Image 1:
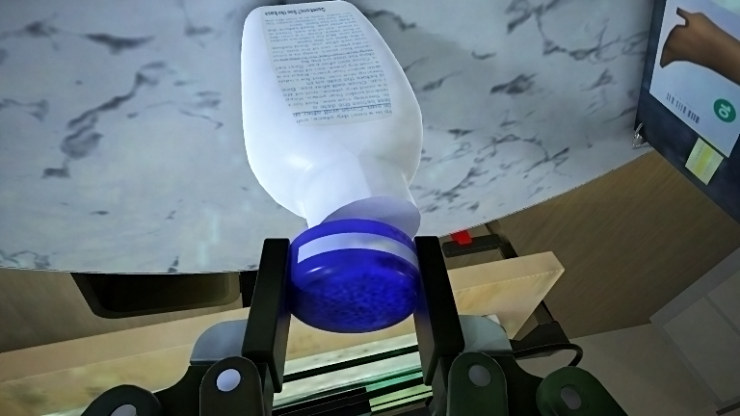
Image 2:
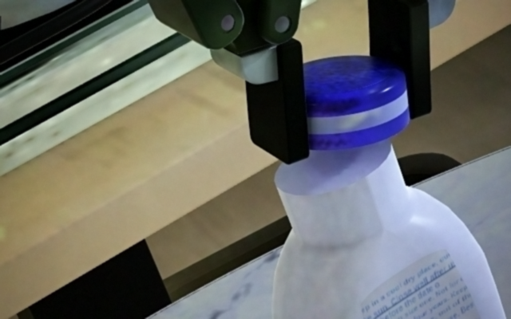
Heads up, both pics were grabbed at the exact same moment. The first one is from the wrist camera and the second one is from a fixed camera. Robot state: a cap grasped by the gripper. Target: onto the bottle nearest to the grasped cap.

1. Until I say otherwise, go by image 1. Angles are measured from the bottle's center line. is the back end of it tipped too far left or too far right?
left
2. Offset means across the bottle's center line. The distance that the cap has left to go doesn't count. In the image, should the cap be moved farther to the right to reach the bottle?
Yes
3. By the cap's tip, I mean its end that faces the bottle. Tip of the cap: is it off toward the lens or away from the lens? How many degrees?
Away from the lens, 4°
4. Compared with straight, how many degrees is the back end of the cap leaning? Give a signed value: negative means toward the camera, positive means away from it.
-4°
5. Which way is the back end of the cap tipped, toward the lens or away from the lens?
Toward the lens
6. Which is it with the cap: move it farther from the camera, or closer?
Move it farther from the camera, 1.5 mm.
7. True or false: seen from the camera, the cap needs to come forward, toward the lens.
False
